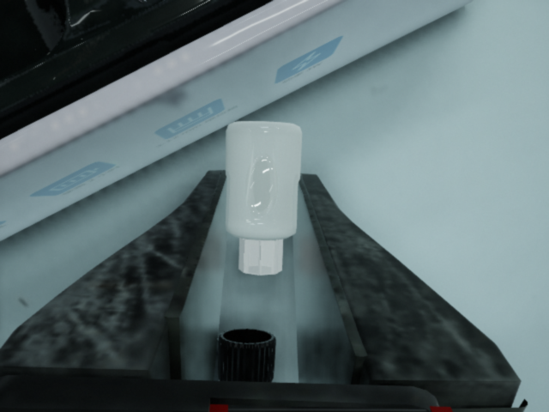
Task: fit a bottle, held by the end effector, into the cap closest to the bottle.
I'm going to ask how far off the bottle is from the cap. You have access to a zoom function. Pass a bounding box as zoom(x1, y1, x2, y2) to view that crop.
zoom(130, 110, 410, 390)
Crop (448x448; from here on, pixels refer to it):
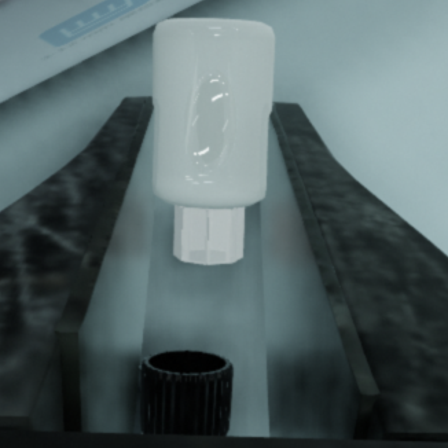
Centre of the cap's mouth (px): [187, 361]
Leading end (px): [208, 255]
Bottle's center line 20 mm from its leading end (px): [211, 143]
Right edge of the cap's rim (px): [226, 363]
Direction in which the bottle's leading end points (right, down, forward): [-0.03, 0.99, 0.11]
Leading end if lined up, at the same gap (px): [191, 255]
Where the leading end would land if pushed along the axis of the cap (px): [203, 362]

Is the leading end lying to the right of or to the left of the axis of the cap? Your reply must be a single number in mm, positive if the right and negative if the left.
3

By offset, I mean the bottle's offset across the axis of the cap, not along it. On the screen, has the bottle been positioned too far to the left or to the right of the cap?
It has been positioned too far to the right.

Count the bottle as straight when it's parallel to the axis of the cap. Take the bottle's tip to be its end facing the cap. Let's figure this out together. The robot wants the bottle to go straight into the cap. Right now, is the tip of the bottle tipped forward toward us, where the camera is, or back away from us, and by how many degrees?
Back away from us, 6 degrees.
